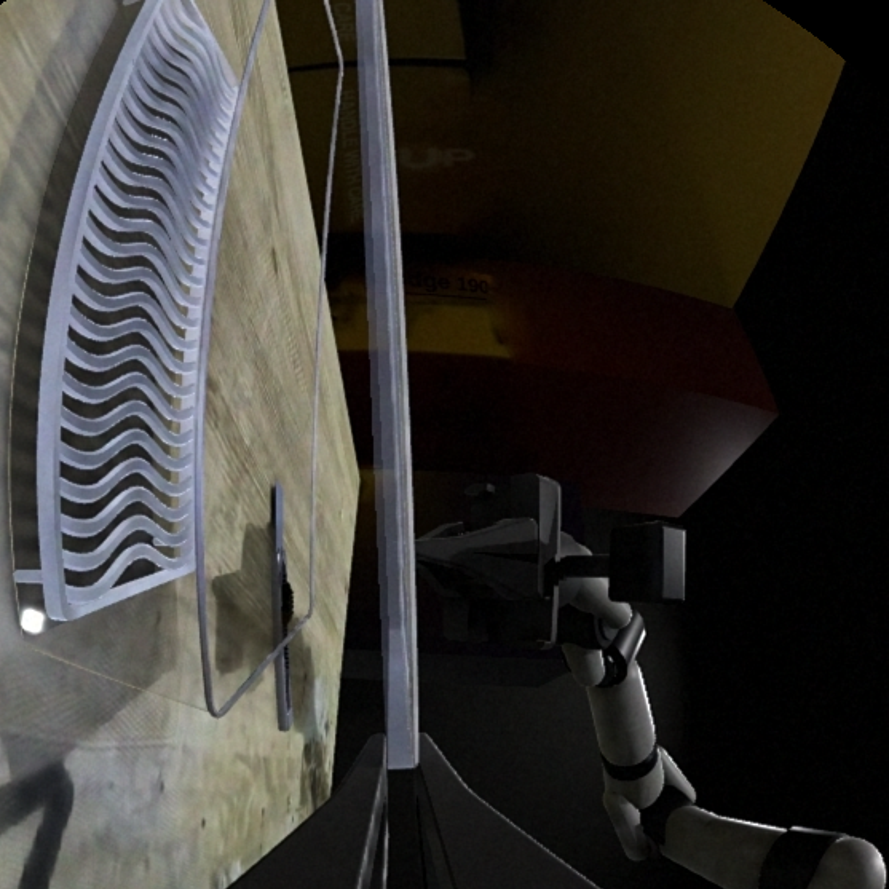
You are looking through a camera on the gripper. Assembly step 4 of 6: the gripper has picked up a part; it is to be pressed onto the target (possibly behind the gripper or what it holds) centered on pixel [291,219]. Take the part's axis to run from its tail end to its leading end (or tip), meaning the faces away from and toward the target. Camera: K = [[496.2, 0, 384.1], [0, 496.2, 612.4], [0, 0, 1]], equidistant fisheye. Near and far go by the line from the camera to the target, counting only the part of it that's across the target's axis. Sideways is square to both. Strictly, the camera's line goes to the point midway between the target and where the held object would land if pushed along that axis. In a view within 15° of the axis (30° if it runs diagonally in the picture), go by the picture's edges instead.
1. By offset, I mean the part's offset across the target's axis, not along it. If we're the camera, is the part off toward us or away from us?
toward us

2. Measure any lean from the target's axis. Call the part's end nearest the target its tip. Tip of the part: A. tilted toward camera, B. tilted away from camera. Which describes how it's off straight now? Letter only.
A

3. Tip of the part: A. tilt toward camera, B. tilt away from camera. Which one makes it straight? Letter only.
B

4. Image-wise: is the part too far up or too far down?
Too far up

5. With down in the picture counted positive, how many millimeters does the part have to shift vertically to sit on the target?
1 mm
